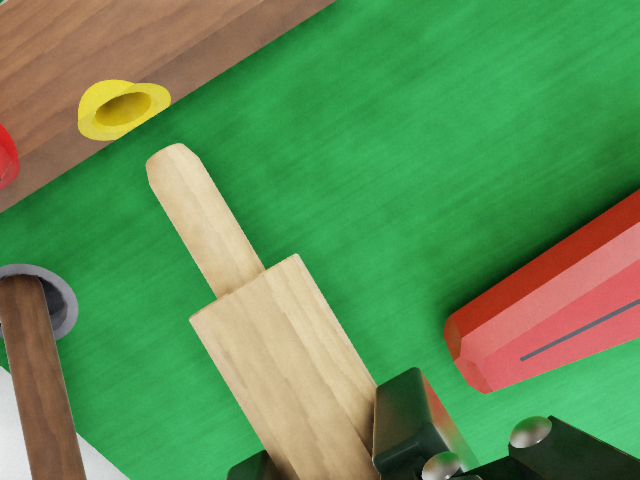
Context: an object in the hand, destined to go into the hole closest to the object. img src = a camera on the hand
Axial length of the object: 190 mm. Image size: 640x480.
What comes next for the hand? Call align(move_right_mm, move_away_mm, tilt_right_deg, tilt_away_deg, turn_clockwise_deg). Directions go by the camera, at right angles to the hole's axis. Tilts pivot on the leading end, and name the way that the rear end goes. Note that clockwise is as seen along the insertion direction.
align(-2.6, 0.5, -6, -12, 0)
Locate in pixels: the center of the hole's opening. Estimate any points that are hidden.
(125, 112)
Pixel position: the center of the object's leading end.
(163, 153)
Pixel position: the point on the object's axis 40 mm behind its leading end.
(307, 393)
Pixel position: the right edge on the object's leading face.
(185, 141)
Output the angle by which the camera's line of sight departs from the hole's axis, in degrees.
61°
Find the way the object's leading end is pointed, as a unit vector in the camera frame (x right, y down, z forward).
[-0.51, -0.86, 0.01]
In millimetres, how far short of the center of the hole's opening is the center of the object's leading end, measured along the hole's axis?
8.6 mm
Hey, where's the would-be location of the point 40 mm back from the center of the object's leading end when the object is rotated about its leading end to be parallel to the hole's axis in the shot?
(281, 412)
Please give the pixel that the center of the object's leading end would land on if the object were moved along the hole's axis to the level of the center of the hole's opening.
(141, 104)
